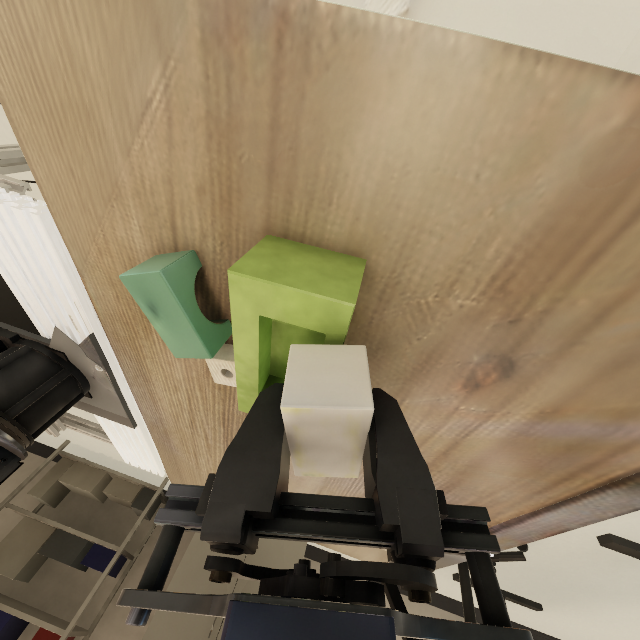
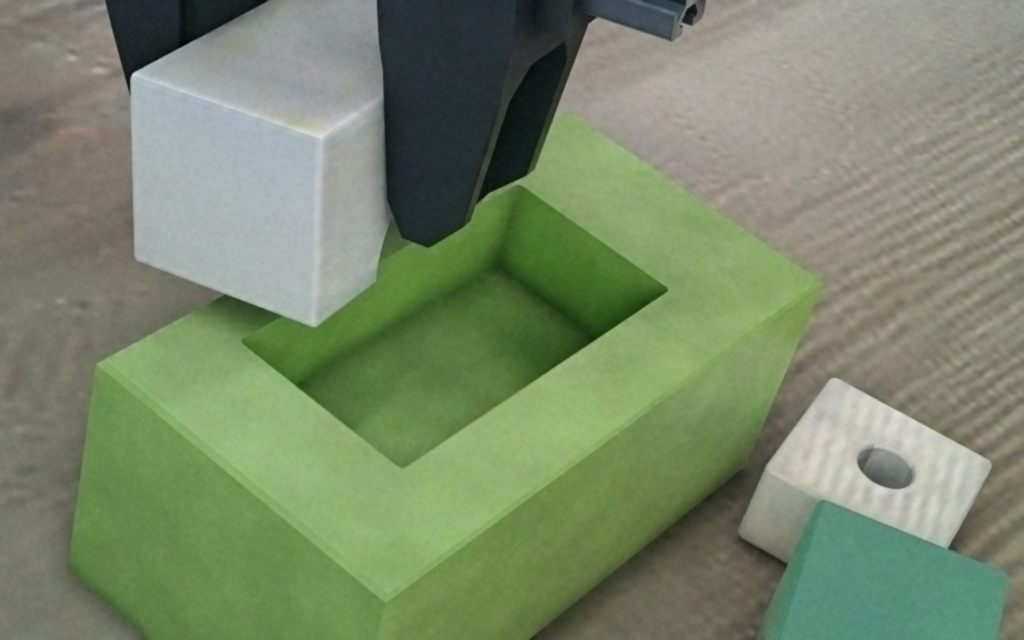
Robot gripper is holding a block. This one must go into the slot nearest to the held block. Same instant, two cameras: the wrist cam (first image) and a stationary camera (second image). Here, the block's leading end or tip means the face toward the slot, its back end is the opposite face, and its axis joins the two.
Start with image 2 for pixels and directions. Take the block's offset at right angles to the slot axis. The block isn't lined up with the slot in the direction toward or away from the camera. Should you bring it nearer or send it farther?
Nearer
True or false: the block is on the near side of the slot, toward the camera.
False
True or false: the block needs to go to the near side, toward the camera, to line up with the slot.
True
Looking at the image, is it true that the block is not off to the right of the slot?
Yes
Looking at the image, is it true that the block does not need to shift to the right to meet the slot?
No
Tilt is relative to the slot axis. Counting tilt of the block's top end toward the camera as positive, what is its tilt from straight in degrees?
-8°
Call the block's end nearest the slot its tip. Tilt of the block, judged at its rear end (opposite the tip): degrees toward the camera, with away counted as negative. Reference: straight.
-8°
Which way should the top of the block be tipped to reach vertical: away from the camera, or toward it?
toward
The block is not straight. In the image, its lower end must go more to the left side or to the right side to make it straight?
left
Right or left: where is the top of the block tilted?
left
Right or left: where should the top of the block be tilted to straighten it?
right
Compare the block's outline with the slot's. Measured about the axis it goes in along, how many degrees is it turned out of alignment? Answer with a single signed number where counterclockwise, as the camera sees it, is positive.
+9 degrees
